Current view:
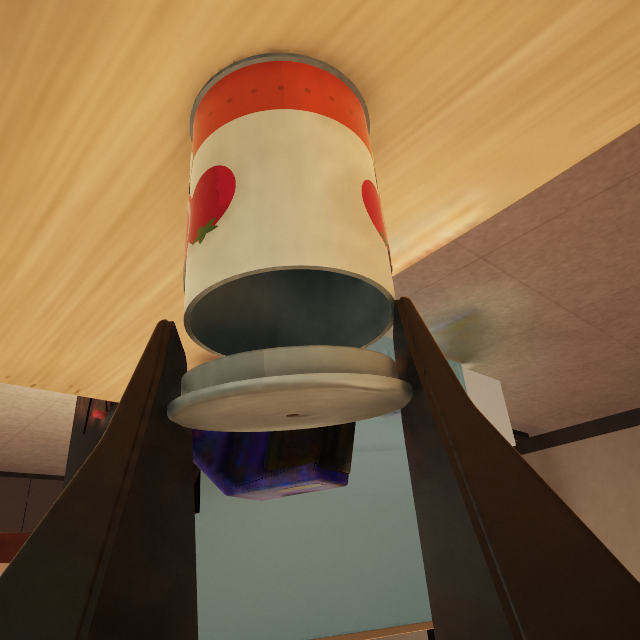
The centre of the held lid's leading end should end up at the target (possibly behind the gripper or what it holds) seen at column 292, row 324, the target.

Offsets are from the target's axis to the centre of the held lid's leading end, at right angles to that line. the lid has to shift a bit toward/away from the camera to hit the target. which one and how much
away, 2 mm
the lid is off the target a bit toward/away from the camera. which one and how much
toward, 2 mm
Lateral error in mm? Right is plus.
-1 mm
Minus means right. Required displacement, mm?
-1 mm
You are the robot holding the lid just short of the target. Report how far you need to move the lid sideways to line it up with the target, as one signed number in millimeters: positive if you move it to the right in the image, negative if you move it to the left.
+1 mm
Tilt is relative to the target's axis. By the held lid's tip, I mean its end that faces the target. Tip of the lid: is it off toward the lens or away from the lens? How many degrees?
Toward the lens, 8°
